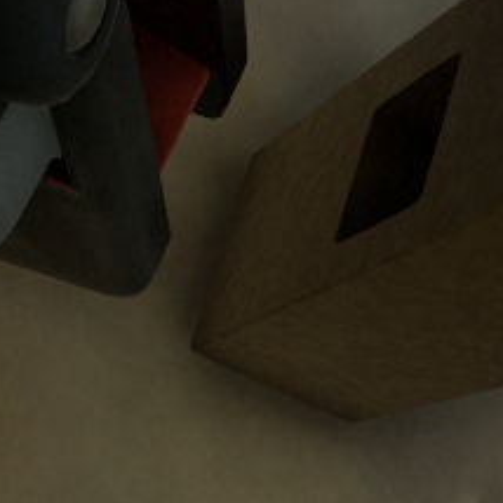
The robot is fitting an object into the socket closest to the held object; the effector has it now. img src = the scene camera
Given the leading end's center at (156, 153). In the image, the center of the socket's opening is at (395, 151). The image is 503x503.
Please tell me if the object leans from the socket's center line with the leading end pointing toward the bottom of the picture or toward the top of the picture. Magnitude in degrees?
Down, 3 degrees
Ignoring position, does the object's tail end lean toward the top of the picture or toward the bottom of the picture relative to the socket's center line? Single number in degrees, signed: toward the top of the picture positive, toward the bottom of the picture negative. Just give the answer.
3
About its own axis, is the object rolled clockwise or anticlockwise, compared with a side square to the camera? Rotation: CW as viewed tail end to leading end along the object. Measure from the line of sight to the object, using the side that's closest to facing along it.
Anticlockwise
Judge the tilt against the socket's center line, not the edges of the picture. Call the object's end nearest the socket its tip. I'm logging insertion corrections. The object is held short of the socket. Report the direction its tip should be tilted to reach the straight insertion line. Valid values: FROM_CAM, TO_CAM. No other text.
FROM_CAM
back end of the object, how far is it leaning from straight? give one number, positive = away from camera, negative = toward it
+2°
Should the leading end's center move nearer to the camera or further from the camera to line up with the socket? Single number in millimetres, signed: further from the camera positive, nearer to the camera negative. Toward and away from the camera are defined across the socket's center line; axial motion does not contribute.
5
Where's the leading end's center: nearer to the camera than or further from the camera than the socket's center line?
Nearer
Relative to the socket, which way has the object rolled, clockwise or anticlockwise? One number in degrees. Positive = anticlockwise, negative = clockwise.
-11
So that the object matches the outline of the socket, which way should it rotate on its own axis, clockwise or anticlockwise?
Anticlockwise
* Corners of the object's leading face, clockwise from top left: (170, 94), (221, 59), (139, 222), (97, 237)
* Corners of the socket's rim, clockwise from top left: (375, 107), (464, 47), (420, 202), (331, 247)
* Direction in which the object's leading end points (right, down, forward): [0.84, 0.46, 0.30]
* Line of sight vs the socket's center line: 69 degrees
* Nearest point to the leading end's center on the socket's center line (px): (197, 45)
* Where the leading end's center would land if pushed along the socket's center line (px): (362, 255)
